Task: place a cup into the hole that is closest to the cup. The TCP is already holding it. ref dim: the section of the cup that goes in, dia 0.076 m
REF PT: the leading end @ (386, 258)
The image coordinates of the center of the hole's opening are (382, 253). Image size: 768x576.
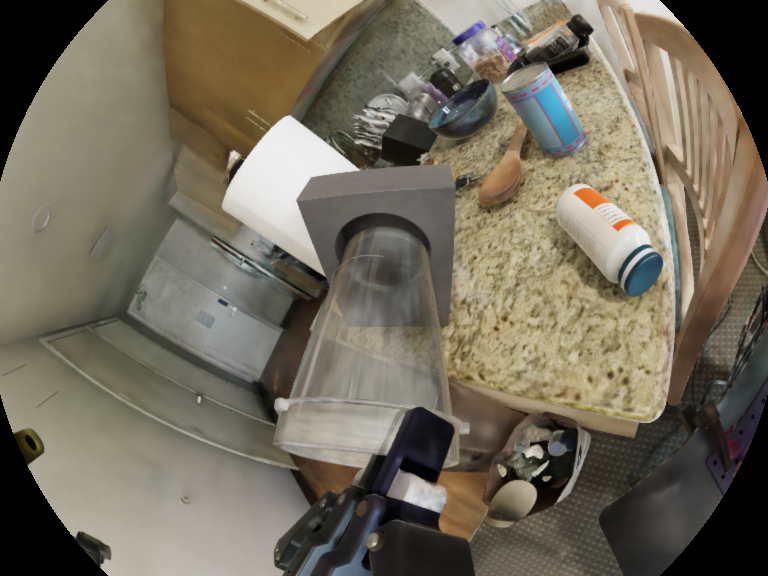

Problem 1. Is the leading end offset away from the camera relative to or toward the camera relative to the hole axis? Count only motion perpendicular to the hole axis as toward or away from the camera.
Away
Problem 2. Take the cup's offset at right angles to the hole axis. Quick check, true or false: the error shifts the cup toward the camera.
False
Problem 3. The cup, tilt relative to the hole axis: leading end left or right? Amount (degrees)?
1° left
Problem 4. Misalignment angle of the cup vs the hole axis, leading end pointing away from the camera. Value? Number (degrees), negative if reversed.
0
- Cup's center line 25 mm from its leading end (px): (383, 280)
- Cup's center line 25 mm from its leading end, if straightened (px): (383, 280)
